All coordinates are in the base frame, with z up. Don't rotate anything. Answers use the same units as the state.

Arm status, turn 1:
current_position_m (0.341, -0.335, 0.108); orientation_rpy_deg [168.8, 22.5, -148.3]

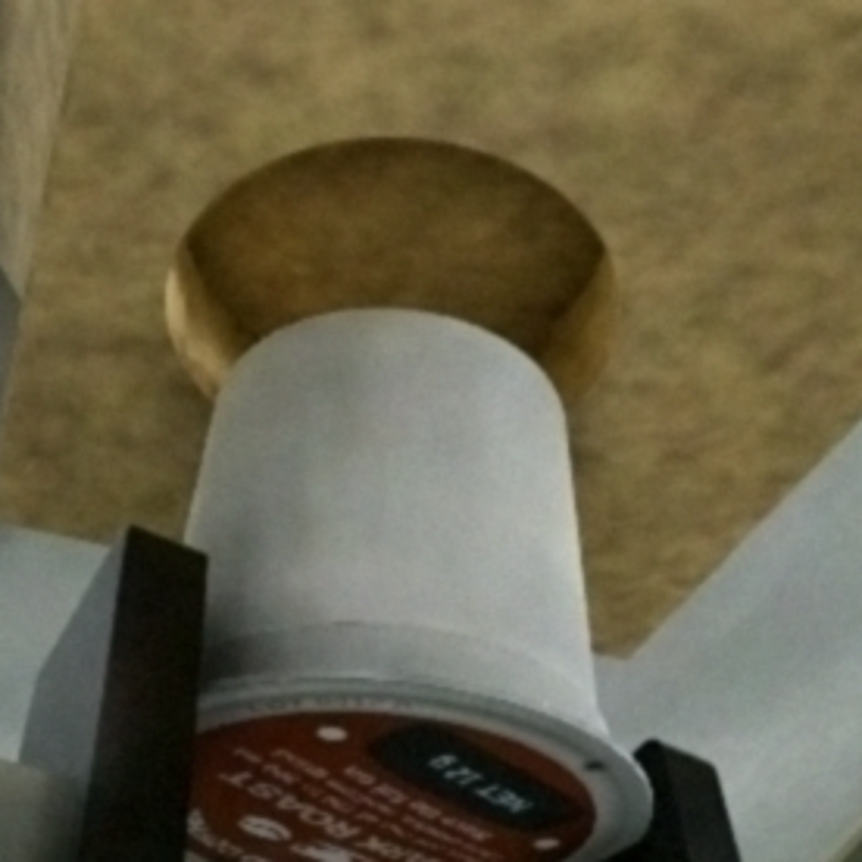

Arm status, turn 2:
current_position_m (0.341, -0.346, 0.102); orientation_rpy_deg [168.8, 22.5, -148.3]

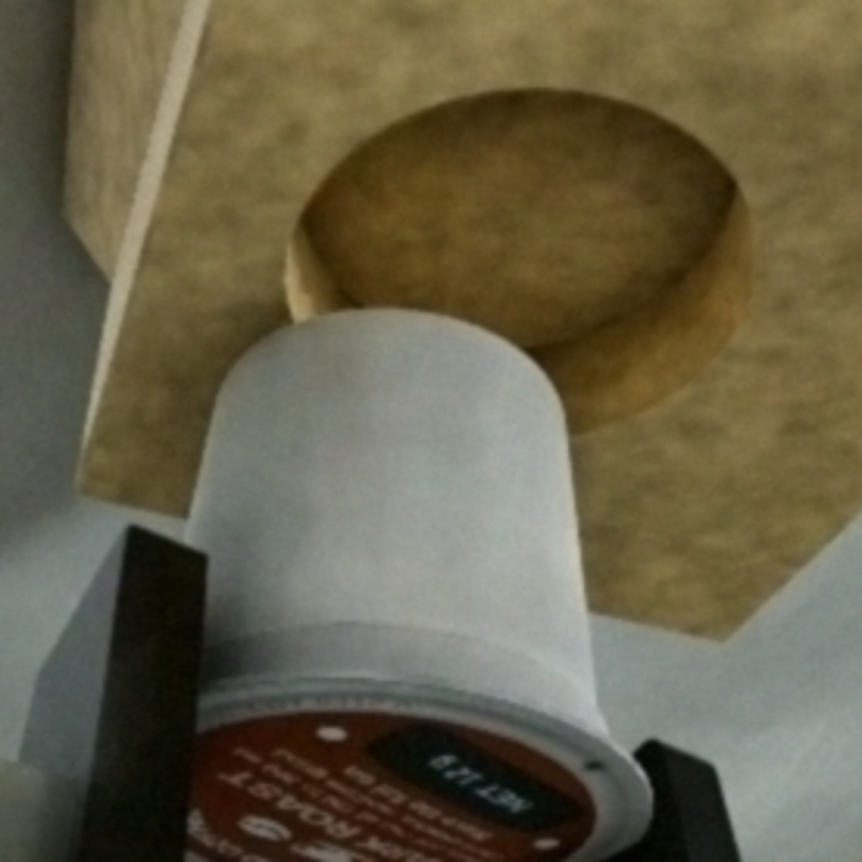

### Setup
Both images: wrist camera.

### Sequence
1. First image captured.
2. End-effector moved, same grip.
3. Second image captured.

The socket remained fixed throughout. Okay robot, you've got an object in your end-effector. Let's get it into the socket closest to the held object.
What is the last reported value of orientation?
[168.8, 22.5, -148.3]
